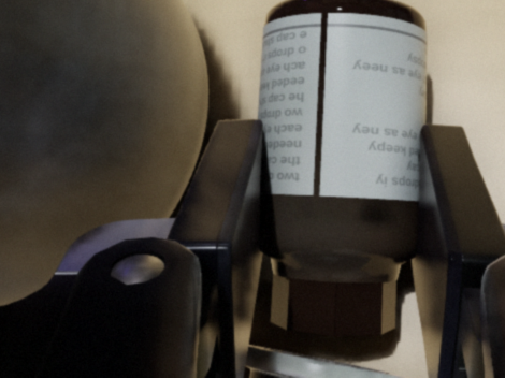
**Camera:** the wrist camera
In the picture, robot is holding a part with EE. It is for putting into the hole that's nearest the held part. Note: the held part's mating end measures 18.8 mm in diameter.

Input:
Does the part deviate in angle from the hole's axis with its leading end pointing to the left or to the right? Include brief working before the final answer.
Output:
Leading end at (332,325)
30 mm back along its center line: (340,121)
If it were straight, that would be at (365,131)
The difference has a component of 25.6 px to the left
At about 6.35 px/mm, that's 25.6 / 6.35 = 4.0 mm
Its tail end leans asin(4.0 / 30) = 8° that way, so its leading end points to the right
Final answer: Right
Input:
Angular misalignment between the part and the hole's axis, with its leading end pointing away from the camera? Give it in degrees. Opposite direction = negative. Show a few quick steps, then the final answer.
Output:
If it were straight, the part would be seen about 92° from end-on
It's seen about 82° from end-on
Its tail end leans 92 - 82 = 10° nearer to the camera, so its leading end points further from the camera
Final answer: 10
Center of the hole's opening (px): (325,360)
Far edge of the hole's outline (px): (325,359)
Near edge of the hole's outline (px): (325,361)
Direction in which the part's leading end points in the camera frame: [-0.05, 0.98, -0.19]
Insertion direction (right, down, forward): [-0.18, 0.92, -0.36]
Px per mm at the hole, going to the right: 7.2
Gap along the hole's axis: 4.9 mm
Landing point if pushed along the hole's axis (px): (326,360)
